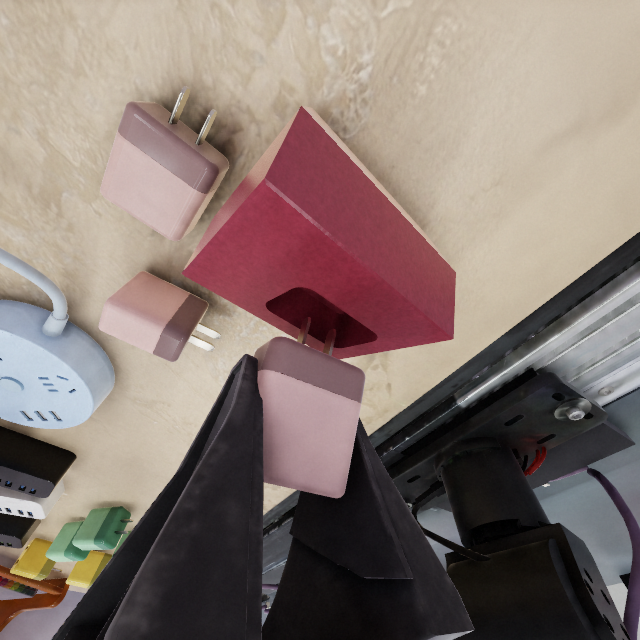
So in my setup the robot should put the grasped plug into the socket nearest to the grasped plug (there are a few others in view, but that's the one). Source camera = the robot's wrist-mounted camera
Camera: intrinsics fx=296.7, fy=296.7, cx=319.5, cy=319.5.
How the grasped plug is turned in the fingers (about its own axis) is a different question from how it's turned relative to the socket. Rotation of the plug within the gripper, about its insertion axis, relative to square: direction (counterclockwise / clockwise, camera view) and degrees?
counterclockwise, 10°
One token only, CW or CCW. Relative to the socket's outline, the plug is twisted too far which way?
CCW
